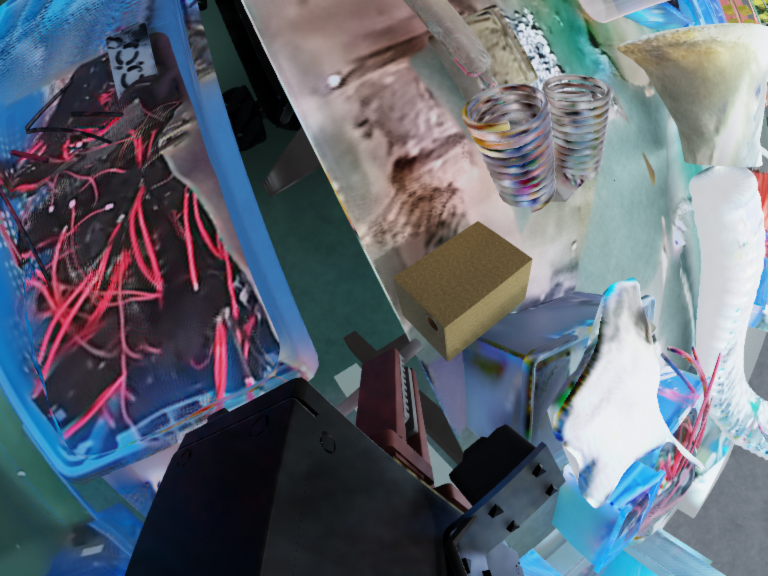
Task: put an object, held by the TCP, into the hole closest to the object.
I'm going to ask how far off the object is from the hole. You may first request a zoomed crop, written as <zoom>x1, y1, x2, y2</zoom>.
<zoom>370, 290, 470, 390</zoom>
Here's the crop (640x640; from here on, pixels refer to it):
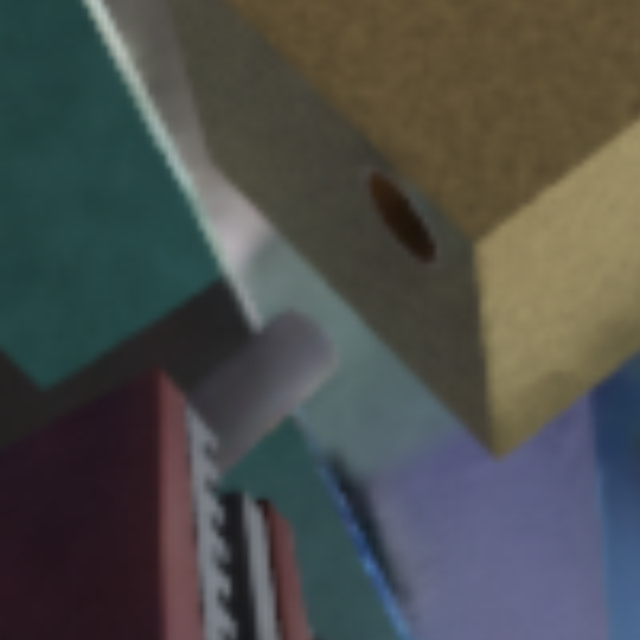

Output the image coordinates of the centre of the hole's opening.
[401, 218]

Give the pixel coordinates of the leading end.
[322, 327]

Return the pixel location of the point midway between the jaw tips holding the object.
[122, 511]

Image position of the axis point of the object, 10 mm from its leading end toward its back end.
[227, 414]

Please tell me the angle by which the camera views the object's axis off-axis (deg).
84 degrees

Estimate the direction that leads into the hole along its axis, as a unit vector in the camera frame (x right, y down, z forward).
[0.81, -0.54, 0.23]

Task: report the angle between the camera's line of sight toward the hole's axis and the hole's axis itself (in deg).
73 degrees

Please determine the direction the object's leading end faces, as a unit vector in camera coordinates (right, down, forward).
[0.74, -0.66, 0.14]

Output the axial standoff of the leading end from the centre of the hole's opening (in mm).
9.3 mm

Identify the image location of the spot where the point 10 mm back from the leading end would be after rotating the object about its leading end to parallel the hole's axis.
[220, 402]

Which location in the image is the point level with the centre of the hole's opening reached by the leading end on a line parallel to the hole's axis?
[415, 259]

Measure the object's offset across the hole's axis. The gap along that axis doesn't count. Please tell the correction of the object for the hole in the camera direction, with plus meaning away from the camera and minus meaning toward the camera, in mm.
-3.6 mm

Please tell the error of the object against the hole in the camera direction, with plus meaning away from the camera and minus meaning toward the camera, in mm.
+3.6 mm

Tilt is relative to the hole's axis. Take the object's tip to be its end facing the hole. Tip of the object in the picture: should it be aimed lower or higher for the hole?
lower
